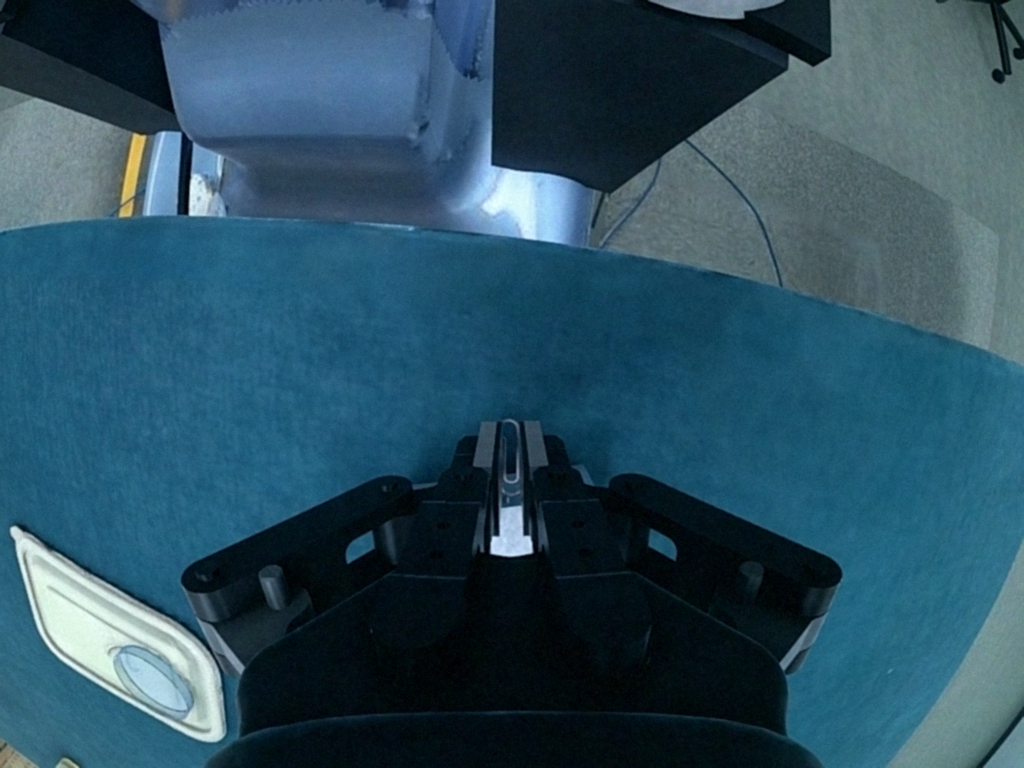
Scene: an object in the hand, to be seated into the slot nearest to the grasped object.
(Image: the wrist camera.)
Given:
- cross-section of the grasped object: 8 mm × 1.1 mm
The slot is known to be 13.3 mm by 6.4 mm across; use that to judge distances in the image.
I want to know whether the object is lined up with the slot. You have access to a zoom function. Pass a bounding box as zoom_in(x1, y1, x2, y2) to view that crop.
zoom_in(470, 420, 590, 540)
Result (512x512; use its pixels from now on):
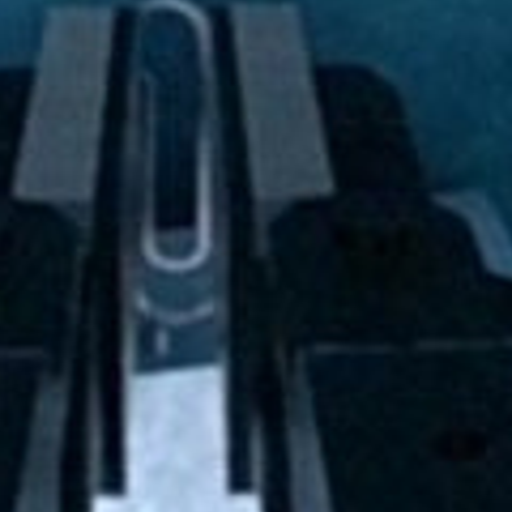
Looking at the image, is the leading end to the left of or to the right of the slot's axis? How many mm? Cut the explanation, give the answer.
8 mm right
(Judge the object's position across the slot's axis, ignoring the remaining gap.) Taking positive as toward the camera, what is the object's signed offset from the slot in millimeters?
+2 mm
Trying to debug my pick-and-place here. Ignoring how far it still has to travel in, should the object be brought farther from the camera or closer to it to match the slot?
Farther
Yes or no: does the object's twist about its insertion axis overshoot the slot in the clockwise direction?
Yes
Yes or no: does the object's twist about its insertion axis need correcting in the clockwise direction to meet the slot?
No
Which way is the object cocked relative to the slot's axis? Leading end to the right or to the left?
Left
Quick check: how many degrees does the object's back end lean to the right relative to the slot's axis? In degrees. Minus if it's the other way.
6
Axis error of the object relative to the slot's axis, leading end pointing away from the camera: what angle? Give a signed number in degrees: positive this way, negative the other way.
-1
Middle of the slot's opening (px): (88, 348)
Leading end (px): (176, 323)
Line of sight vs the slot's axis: 65°
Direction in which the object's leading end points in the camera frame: [0.01, 0.98, 0.18]
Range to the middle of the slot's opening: 17.2 cm
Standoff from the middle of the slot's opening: 2 mm
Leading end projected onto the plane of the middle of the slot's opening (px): (179, 348)
